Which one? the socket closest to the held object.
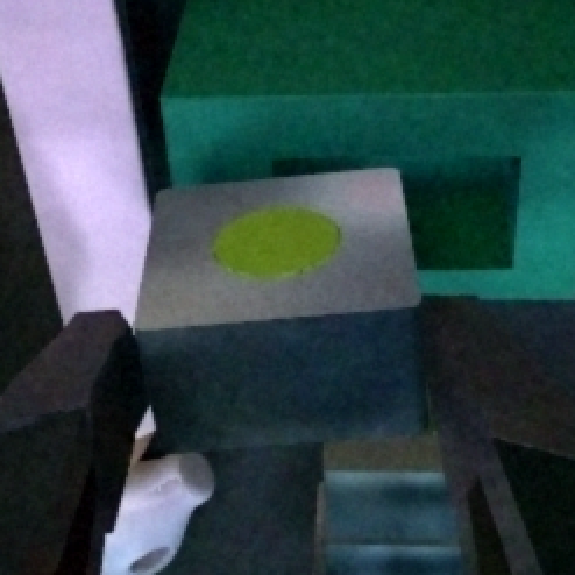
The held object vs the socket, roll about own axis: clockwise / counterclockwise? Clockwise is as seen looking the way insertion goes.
Counterclockwise

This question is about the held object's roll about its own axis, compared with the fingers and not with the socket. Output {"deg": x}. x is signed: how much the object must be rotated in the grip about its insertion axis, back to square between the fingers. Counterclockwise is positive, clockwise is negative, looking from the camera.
{"deg": -6}

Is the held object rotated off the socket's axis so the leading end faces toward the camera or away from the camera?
Away

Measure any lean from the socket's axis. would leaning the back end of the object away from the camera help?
yes

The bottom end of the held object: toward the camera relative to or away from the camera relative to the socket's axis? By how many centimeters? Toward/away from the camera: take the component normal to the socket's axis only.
Away, 0.02 cm

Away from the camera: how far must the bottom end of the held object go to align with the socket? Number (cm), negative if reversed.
-0.02

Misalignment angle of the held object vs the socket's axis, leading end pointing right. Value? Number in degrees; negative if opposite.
-4

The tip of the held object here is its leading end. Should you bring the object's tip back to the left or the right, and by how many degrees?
The right, 4°

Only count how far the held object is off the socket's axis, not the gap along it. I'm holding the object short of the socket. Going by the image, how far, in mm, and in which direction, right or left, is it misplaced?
17.7 mm, left

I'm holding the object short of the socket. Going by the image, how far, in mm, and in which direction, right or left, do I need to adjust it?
17.7 mm, right
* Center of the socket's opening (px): [395, 215]
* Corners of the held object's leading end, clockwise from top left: [157, 189], [398, 166], [406, 280], [178, 300]
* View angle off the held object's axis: 32°
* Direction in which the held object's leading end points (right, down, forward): [0.02, -0.52, 0.85]
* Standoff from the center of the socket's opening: 0.66 cm
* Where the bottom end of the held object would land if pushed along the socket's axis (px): [287, 211]
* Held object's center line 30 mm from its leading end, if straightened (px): [270, 368]
